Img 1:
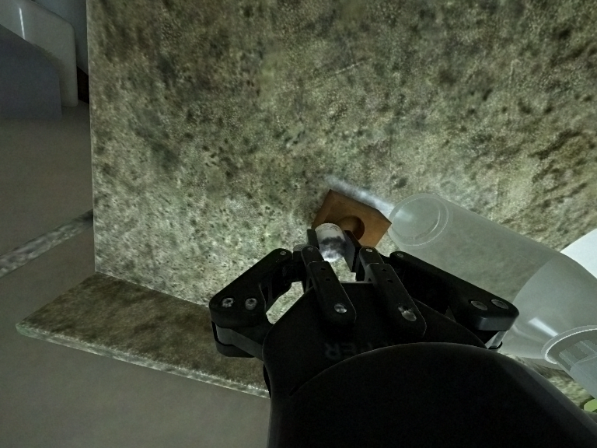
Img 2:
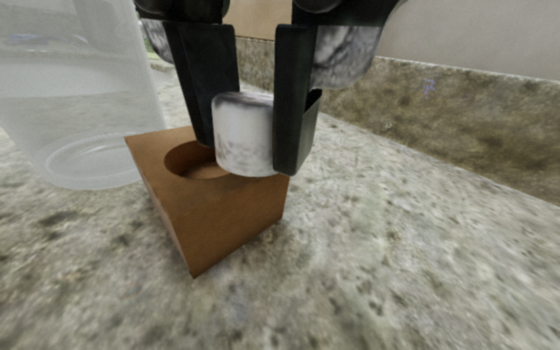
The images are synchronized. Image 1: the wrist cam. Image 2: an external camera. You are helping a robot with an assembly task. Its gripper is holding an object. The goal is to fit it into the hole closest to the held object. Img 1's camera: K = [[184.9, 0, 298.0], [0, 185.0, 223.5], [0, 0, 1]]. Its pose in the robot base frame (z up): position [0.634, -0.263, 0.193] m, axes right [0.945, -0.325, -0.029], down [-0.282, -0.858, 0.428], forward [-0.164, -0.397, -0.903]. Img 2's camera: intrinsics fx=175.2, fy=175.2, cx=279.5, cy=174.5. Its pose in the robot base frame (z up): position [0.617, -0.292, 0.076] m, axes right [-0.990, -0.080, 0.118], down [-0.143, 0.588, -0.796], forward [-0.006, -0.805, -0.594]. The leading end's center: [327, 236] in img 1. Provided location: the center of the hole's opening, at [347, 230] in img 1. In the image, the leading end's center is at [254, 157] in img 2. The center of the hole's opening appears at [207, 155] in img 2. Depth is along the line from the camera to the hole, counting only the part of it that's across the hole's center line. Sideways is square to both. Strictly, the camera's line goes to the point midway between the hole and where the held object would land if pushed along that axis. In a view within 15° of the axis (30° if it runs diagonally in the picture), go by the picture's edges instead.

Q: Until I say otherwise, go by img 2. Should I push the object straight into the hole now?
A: Not yet. Tilt the object's tail end 5 degrees to the near side, pivoting on its leading end. Move the object 18.3 mm left and 8.3 mm to the far side. Then push it straight in.
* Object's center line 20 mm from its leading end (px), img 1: [330, 249]
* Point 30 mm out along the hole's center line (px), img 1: [355, 247]
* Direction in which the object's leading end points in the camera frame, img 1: [-0.01, -0.49, 0.87]
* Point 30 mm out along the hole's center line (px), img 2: [195, 74]
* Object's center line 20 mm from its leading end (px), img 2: [256, 104]
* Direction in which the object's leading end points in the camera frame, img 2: [-0.11, 0.84, 0.52]
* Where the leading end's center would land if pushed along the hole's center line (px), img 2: [253, 164]
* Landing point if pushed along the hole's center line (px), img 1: [326, 234]

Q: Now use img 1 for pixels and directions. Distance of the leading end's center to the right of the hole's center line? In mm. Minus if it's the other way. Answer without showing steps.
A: -19.9

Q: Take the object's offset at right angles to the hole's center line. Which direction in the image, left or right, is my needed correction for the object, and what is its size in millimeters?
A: Right, 19.9 mm
